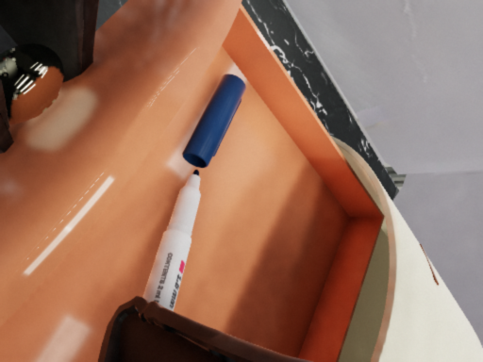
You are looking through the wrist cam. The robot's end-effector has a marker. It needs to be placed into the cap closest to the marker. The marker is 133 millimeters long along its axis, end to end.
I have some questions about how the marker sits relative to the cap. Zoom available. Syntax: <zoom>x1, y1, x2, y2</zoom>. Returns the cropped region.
<zoom>110, 130, 230, 250</zoom>
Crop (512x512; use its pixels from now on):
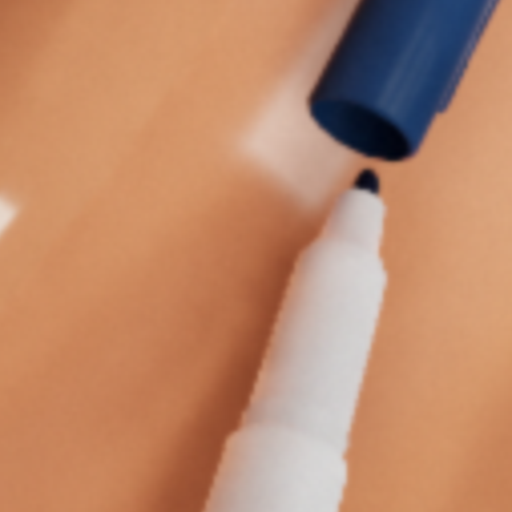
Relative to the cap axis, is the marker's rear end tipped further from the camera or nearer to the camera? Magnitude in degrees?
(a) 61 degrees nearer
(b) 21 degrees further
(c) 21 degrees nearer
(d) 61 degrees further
c
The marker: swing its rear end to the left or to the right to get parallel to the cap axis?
Left
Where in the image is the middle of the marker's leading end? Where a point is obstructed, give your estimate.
[370, 171]
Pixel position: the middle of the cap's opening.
[360, 129]
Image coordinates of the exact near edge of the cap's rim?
[370, 109]
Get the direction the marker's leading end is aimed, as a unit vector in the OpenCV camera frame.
[0.13, -0.72, 0.68]
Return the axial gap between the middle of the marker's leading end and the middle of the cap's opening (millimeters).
2.6
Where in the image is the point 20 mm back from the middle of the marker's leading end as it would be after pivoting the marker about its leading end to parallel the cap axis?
[275, 361]
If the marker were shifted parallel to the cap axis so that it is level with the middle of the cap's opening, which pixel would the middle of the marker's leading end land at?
[382, 148]
